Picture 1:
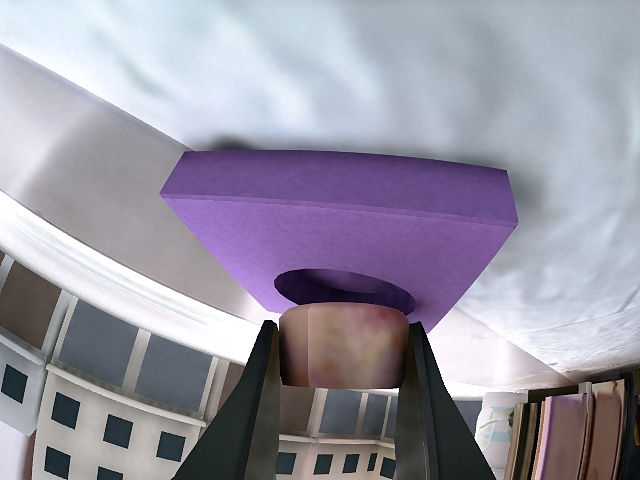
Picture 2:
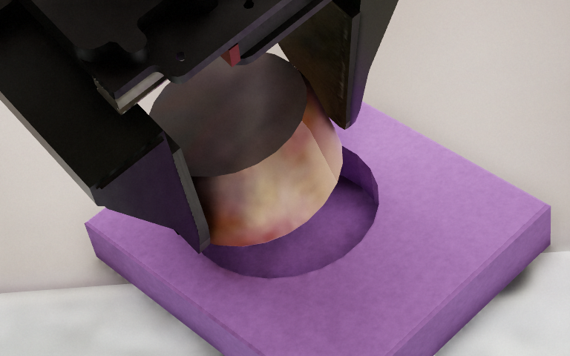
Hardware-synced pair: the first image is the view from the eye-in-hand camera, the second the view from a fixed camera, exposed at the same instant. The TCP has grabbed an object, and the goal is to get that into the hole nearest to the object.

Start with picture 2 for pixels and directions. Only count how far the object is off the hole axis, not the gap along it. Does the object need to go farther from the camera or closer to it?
Closer to the camera, by 8 mm.
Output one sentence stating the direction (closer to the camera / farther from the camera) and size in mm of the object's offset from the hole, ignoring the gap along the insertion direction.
The object is 8 mm farther from the camera.
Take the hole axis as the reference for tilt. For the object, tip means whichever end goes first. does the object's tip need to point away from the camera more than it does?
no
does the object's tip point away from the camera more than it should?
yes
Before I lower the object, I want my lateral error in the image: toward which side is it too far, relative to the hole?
The left.
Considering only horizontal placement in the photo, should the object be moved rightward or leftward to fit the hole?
It should be moved rightward.
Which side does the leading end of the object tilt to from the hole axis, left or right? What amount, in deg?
right, 8°
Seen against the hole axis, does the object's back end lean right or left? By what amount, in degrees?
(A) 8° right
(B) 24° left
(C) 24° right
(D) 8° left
D
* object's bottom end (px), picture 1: [344, 318]
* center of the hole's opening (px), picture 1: [344, 300]
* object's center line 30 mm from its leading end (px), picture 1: [341, 388]
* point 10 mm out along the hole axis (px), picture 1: [339, 323]
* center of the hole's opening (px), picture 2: [282, 203]
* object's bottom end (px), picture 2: [254, 176]
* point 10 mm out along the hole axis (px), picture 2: [277, 180]
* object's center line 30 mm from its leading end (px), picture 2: [225, 111]
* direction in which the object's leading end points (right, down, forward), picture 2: [0.26, 0.62, 0.74]
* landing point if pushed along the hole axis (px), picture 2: [257, 188]
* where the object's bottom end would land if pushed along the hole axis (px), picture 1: [346, 307]
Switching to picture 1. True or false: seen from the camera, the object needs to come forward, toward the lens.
True
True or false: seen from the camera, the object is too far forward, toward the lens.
False
